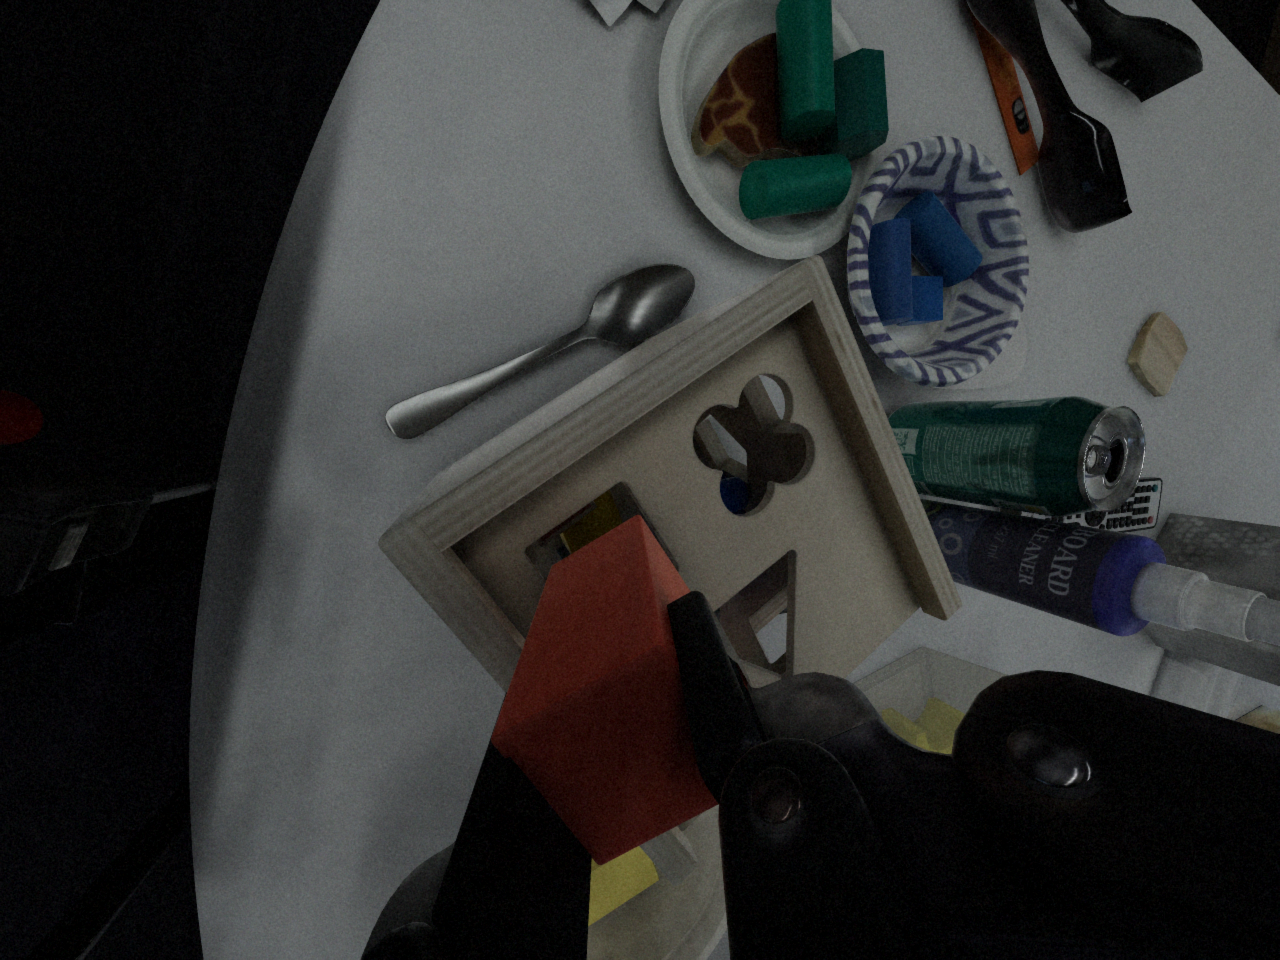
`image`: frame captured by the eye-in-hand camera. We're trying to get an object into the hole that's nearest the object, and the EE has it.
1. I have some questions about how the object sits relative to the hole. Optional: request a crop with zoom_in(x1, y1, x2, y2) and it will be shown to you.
zoom_in(380, 380, 910, 910)
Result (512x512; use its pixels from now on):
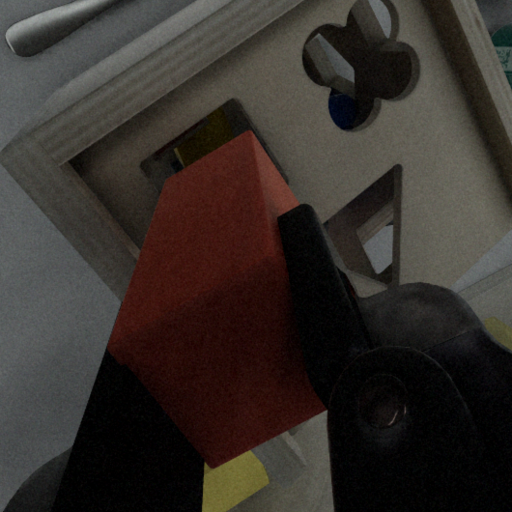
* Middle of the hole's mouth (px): [219, 175]
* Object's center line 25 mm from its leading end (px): [235, 241]
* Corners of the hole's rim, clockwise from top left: [136, 165], [235, 95], [291, 183], [202, 253]
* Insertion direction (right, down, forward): [-0.33, -0.12, 0.94]
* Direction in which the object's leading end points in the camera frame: [-0.05, -0.23, 0.97]
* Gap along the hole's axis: 7.8 mm
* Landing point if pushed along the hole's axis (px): [226, 184]
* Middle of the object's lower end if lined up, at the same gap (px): [226, 183]
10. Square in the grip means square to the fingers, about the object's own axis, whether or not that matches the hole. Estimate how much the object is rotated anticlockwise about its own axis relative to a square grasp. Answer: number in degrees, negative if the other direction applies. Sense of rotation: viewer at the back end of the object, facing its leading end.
+2
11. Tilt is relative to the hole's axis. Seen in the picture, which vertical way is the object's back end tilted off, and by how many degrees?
Down, 6°
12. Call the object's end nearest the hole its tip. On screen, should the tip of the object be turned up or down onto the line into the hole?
down
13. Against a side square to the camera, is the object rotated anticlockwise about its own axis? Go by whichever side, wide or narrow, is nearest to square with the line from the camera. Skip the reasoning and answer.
Yes
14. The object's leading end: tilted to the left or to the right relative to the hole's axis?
Right
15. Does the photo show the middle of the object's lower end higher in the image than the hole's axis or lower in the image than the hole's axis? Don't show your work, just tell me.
Lower
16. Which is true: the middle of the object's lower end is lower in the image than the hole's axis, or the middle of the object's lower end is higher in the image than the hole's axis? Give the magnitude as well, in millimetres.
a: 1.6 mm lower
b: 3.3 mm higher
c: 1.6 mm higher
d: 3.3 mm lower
d
